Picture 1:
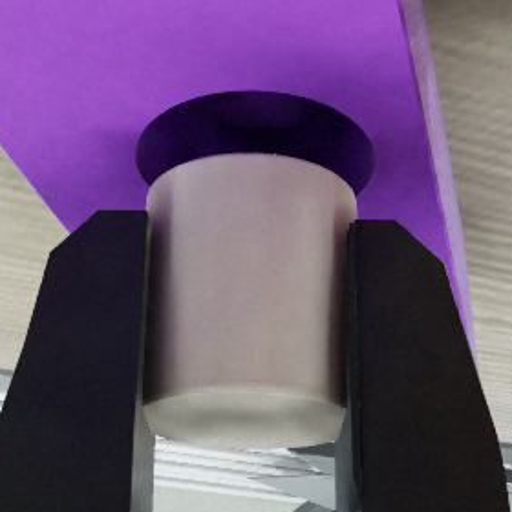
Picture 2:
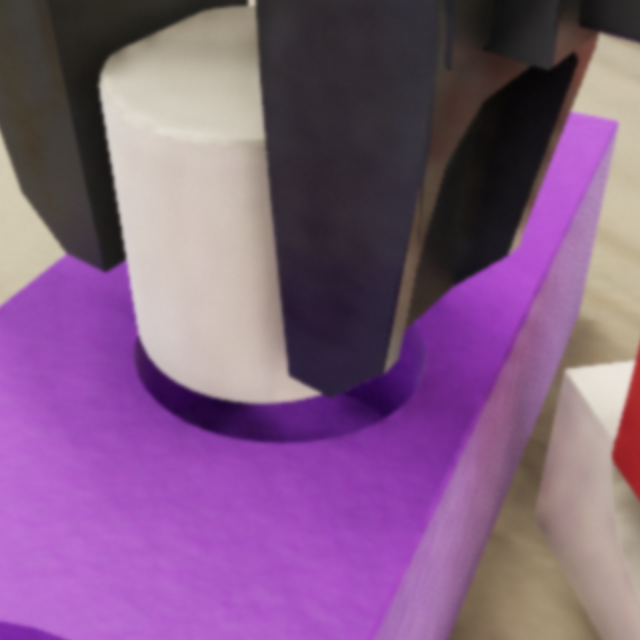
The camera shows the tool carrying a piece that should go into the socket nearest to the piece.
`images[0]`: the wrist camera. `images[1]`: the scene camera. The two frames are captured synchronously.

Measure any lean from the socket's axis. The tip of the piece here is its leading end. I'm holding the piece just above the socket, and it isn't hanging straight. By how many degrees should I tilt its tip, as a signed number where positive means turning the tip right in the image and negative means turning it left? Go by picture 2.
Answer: -3°
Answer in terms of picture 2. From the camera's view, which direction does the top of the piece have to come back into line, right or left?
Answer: Right
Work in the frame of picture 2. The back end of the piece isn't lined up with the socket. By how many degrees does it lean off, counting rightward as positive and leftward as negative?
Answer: -3°
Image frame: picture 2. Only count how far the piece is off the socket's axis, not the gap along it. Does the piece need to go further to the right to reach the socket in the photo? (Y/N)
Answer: Y
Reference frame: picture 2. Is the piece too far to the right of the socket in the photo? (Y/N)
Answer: N
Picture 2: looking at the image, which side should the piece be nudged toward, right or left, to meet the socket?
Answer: right
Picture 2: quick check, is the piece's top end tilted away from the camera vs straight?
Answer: no
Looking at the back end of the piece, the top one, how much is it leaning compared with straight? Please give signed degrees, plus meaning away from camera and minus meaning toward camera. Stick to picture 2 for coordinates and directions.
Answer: -5°
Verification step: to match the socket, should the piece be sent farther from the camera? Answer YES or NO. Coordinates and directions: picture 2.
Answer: YES
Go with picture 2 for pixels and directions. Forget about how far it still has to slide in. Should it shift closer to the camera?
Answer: No
